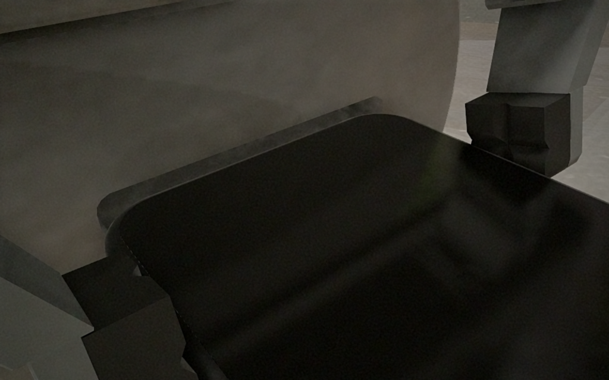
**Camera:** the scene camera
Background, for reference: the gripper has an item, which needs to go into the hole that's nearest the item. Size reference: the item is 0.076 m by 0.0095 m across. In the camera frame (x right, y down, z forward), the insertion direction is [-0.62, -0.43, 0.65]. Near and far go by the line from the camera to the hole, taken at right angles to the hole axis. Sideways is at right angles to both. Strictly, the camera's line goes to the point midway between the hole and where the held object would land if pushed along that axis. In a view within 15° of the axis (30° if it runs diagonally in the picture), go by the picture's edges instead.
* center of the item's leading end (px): (259, 166)
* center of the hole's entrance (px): (265, 156)
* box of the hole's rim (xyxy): [101, 97, 382, 232]
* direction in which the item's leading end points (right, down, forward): [-0.62, -0.42, 0.66]
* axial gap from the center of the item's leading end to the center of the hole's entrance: 2.8 mm
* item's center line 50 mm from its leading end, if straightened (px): (438, 295)
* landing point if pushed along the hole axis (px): (252, 161)
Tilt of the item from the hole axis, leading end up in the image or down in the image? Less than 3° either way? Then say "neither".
neither
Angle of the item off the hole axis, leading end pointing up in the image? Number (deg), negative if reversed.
-1
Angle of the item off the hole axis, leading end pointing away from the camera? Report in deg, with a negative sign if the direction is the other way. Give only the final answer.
1
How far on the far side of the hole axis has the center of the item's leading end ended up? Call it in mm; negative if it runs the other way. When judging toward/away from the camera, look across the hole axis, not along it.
-2.3
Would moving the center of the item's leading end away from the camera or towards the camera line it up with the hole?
away
